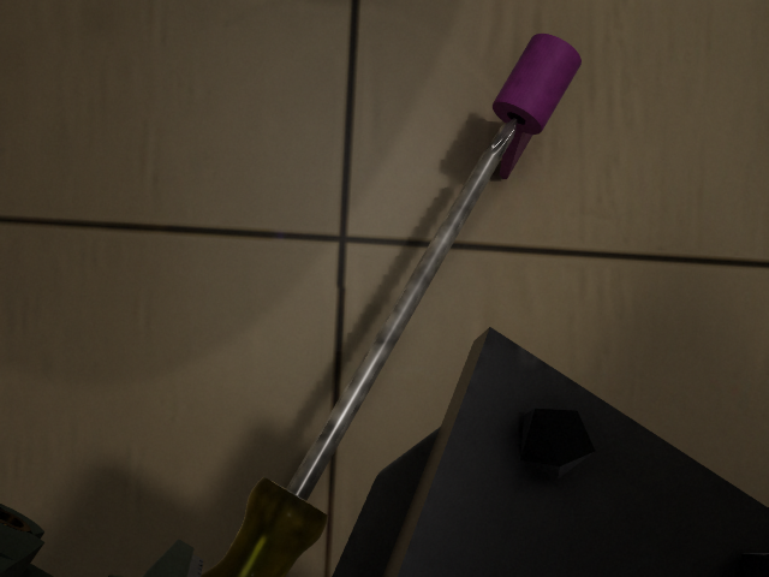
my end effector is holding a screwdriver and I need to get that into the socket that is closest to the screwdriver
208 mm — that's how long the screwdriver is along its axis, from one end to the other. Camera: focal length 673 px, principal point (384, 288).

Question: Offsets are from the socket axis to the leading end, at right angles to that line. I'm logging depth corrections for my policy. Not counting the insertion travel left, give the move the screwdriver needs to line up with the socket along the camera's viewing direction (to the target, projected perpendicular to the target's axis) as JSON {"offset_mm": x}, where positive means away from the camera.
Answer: {"offset_mm": 2}
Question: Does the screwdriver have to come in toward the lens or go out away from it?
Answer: out
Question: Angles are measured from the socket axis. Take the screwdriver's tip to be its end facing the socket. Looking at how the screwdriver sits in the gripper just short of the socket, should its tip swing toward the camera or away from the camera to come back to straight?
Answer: Its tip should swing 15° toward the camera.
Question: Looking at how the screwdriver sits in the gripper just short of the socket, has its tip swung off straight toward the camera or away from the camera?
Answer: Its tip has swung 15° away from the camera.
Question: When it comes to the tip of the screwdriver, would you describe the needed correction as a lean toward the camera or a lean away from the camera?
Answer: Toward
